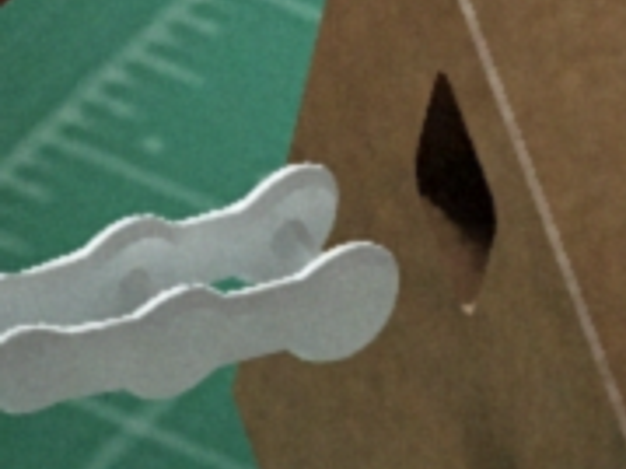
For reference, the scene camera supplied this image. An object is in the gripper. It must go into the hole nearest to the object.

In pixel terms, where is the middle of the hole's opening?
(454, 194)

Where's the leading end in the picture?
(363, 253)

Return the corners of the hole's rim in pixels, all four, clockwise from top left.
(440, 58), (500, 217), (468, 330), (410, 173)

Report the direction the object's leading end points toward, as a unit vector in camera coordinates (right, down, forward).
[0.79, -0.19, 0.58]

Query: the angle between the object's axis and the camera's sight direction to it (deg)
60°

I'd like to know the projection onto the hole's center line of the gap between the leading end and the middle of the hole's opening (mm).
5 mm

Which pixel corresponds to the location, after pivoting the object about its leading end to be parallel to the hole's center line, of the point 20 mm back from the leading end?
(74, 306)

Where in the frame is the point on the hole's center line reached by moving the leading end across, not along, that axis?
(380, 208)

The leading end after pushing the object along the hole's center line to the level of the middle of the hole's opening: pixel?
(436, 239)

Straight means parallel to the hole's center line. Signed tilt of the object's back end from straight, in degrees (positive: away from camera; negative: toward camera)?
-14°

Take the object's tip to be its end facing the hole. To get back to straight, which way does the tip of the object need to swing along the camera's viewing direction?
Toward the camera

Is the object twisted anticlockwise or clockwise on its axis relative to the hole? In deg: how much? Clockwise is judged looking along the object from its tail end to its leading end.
anticlockwise, 11°

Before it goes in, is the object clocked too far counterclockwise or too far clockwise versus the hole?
counterclockwise

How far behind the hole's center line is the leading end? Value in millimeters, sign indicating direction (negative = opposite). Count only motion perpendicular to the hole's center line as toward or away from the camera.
6

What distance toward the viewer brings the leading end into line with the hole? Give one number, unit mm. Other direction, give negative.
6

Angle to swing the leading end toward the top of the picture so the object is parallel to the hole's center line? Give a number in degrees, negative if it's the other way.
-2

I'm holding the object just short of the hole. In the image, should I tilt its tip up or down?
Down

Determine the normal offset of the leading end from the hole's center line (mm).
6 mm
